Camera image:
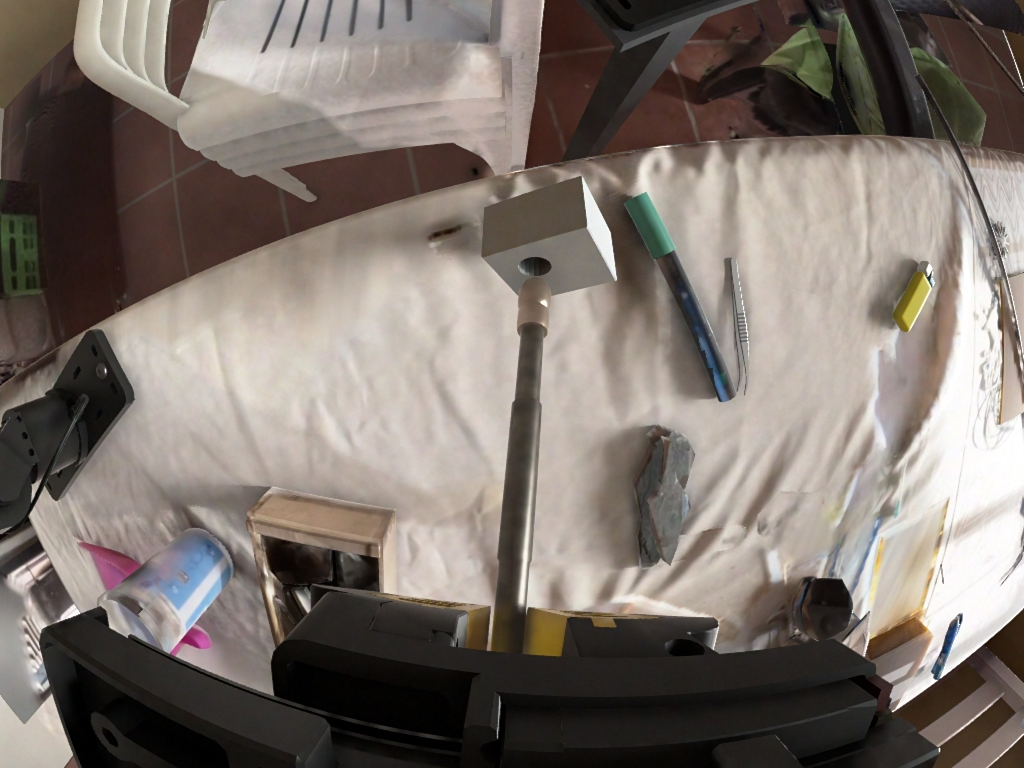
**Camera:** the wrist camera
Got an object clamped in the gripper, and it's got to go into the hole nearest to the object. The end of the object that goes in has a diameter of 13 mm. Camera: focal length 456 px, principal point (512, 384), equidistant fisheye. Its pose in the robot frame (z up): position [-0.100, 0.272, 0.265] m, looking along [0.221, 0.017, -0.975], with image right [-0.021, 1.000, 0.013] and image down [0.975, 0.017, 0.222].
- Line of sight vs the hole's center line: 54.0°
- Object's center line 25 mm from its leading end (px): (532, 330)
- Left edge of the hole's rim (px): (518, 267)
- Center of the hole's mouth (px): (534, 266)
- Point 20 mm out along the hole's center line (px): (535, 307)
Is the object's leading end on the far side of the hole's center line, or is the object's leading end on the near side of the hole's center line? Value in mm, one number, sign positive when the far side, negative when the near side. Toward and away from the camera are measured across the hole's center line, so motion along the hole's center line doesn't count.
3.0
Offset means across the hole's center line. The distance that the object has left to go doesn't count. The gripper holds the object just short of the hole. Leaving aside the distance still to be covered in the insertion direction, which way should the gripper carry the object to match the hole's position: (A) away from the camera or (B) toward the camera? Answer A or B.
B
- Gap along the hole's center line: 6.6 mm
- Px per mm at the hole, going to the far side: 1.4
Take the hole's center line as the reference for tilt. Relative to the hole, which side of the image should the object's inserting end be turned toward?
Left
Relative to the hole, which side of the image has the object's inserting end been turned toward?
Right
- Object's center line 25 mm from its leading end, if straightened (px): (536, 337)
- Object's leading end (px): (535, 283)
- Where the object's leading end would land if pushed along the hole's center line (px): (535, 270)
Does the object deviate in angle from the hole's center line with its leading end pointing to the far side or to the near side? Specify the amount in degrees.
Far side, 10.9°
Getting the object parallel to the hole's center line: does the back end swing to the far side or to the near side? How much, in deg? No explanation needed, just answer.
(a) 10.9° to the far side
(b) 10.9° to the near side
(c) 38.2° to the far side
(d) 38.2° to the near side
a
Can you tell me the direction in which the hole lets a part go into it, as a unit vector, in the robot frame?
[-0.83, 0.00, -0.56]
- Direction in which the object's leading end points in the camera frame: [0.08, -0.84, 0.53]
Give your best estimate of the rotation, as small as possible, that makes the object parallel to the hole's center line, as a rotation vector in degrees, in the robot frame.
[-2, 11, 4]
